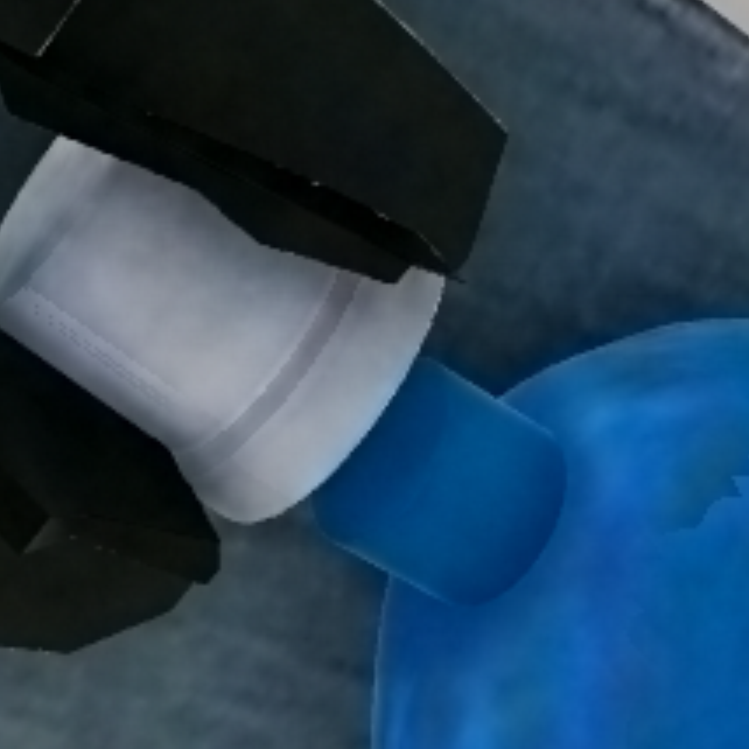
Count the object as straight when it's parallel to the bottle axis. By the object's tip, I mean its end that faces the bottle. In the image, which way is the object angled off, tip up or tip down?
Tip down
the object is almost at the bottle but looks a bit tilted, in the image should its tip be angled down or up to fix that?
its tip should be angled up.
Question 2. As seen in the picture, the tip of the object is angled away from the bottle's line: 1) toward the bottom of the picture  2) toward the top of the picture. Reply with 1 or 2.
1
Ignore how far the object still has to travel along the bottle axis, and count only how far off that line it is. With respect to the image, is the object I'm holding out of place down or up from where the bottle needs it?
up
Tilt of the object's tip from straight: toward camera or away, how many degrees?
Toward, 9°
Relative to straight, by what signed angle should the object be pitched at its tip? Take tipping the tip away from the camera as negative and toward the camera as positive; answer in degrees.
-9°
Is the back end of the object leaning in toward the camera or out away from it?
away
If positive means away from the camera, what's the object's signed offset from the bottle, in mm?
-5 mm
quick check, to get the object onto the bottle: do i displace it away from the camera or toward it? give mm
away from the camera, 5 mm
